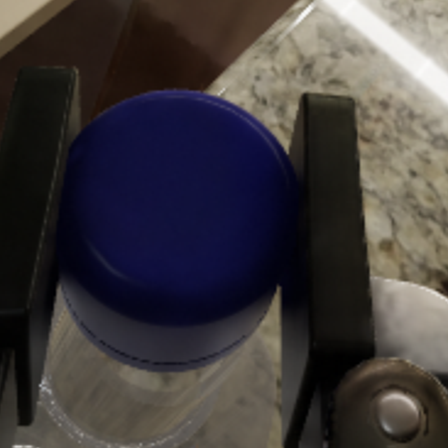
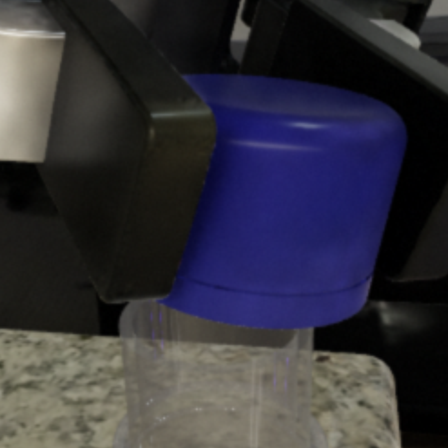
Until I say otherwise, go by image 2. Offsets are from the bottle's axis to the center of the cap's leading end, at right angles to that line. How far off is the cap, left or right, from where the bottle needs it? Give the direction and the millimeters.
3.2 mm right

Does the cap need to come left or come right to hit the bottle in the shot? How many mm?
Left, 3.2 mm

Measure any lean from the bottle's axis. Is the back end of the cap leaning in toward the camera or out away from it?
away

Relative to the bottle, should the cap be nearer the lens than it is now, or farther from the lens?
Farther

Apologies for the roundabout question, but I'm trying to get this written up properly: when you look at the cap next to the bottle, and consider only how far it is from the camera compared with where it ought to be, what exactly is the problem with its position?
It's too close to the camera

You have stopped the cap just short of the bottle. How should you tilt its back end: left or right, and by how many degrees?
Left, 9°
